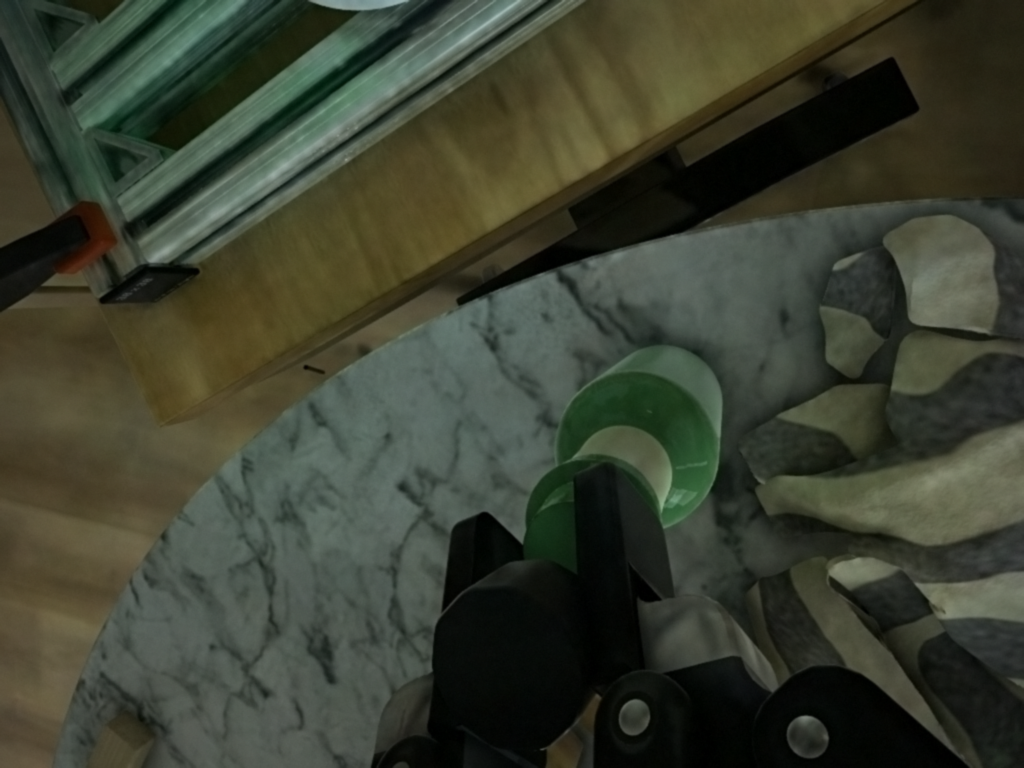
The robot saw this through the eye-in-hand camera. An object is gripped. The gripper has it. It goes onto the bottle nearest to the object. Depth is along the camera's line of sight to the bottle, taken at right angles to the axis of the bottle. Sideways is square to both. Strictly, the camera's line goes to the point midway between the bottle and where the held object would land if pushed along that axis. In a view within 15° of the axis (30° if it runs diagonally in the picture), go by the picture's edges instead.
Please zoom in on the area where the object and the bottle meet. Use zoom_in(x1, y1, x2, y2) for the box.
zoom_in(430, 450, 720, 740)
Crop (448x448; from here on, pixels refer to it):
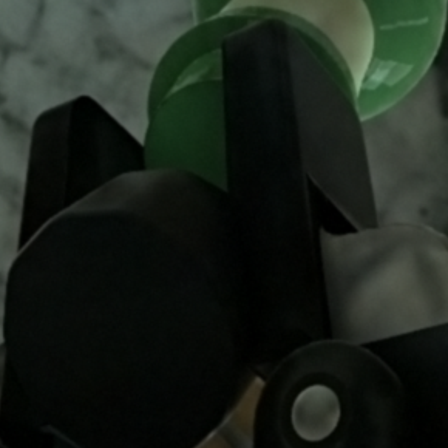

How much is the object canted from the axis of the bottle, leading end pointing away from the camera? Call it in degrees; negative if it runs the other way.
2

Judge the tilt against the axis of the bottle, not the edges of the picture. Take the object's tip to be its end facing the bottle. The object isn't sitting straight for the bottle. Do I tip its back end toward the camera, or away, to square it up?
Away

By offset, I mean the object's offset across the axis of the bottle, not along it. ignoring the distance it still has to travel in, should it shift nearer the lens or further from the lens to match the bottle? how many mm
nearer the lens, 3.1 mm

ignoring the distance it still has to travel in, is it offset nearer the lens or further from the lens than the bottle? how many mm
further from the lens, 3.1 mm

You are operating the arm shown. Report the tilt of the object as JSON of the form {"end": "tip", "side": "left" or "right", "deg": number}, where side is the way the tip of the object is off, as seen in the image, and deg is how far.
{"end": "tip", "side": "right", "deg": 8}
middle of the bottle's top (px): (224, 162)
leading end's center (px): (174, 279)
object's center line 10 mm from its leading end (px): (133, 320)
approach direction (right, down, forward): [0.30, -0.14, 0.94]
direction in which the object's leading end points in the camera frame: [0.41, -0.04, 0.91]
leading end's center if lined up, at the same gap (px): (175, 246)
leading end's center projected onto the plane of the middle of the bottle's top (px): (223, 190)
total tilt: 9°
